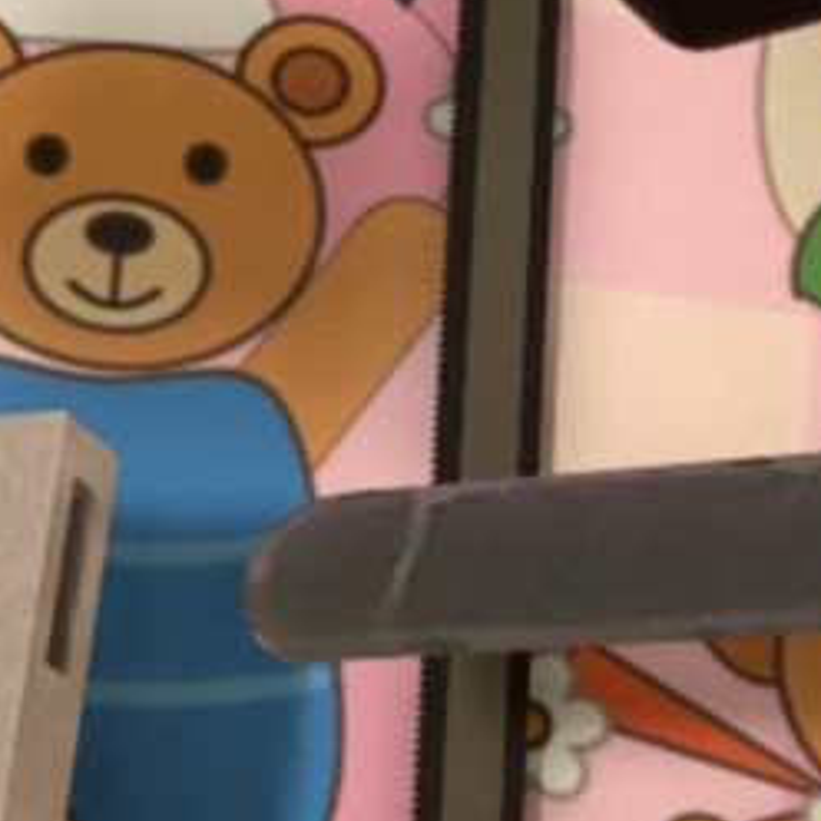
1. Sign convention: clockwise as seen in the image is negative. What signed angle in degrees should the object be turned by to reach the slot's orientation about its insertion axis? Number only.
20
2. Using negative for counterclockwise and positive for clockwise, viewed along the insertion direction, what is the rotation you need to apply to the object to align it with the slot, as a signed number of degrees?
-20°
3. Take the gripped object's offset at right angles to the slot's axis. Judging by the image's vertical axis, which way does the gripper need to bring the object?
Up
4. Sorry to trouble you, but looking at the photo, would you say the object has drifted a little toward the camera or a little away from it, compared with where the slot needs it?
away
